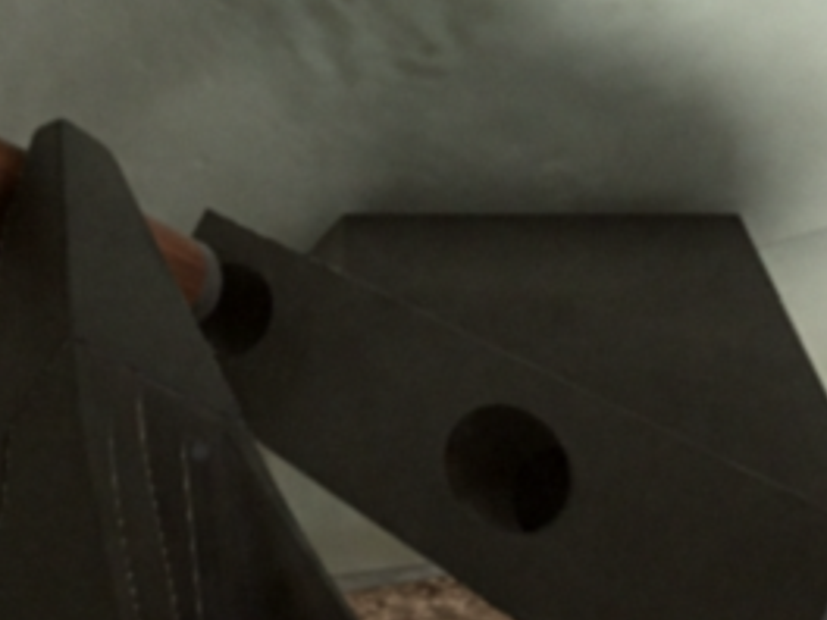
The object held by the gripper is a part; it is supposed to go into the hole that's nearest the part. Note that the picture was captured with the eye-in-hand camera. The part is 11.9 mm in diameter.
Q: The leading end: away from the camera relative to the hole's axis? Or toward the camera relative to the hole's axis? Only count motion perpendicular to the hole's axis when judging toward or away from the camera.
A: Away
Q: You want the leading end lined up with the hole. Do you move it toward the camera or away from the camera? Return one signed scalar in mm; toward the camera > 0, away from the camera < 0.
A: 4
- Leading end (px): (191, 286)
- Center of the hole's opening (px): (230, 308)
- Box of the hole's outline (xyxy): [190, 262, 272, 356]
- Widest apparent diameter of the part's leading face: 84 px
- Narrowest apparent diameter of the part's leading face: 69 px
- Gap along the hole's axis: 4 mm
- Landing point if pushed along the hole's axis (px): (207, 296)
